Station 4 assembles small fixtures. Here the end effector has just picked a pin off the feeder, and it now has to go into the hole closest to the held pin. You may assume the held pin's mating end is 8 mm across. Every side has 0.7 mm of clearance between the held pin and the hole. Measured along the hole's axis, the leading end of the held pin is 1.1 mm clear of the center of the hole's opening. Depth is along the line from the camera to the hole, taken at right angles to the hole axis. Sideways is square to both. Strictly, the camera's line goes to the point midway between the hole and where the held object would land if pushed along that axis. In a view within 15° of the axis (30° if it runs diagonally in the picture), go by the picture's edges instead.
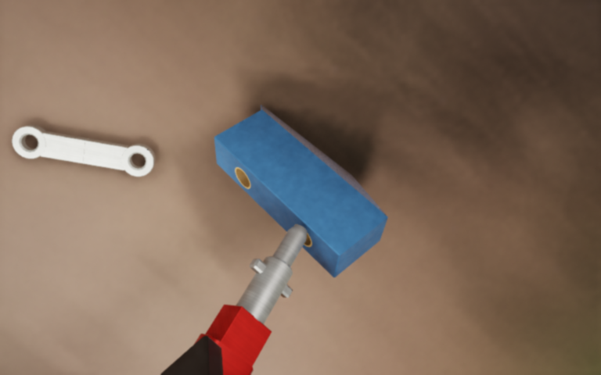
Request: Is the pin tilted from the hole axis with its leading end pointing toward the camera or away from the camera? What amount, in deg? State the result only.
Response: away, 3.2 deg

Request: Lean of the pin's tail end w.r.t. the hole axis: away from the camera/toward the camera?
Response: toward

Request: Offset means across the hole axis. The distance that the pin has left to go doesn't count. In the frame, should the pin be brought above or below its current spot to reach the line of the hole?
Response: Below

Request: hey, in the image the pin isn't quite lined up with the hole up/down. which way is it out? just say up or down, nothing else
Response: up

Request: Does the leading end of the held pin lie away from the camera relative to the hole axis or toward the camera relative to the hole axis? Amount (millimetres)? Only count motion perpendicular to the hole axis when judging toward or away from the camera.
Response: toward, 5 mm

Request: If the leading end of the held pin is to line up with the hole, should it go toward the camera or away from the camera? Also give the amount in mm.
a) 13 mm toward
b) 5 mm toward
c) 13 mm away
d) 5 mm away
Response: d
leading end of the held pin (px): [301, 228]
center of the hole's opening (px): [302, 235]
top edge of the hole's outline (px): [295, 226]
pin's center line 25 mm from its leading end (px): [269, 280]
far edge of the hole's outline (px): [298, 238]
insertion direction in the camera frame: [0.74, -0.51, 0.45]
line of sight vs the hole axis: 66.3 deg
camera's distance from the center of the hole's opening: 21.3 cm
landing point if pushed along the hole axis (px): [303, 227]
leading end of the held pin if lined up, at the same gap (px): [300, 237]
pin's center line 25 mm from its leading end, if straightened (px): [251, 264]
